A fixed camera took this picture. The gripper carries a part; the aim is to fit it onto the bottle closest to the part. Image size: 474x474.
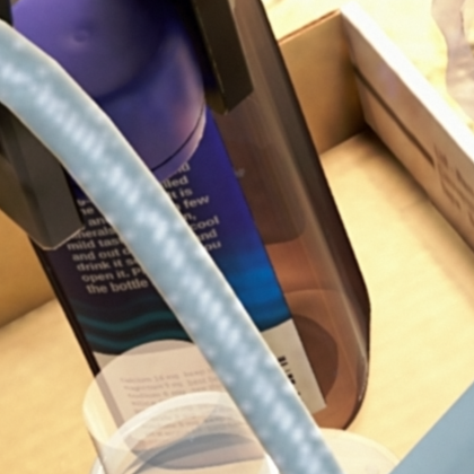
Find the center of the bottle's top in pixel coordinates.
[152, 394]
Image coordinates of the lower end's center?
[113, 129]
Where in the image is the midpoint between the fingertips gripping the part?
[116, 141]
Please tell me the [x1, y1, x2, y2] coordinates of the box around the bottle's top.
[82, 340, 222, 449]
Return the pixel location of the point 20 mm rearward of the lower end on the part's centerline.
[84, 43]
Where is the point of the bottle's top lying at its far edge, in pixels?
[132, 348]
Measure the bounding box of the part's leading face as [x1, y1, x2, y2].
[20, 56, 207, 205]
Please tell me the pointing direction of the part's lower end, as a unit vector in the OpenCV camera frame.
[0.24, 0.55, 0.80]
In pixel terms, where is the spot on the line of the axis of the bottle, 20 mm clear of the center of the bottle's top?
[113, 307]
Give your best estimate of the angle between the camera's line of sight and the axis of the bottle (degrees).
46°
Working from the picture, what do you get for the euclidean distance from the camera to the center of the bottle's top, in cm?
51.1 cm
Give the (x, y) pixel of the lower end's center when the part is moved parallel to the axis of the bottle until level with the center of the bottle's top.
[183, 297]
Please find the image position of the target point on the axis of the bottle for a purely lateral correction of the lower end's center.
[78, 228]
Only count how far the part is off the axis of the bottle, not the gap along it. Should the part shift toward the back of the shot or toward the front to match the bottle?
Toward the front
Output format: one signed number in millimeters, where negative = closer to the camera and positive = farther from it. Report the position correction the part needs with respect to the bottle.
-17.8
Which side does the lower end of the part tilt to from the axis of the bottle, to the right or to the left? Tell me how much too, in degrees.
Left, 3°
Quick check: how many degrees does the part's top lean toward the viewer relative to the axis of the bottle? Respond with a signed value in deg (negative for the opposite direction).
9
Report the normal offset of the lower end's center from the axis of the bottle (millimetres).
20.8 mm
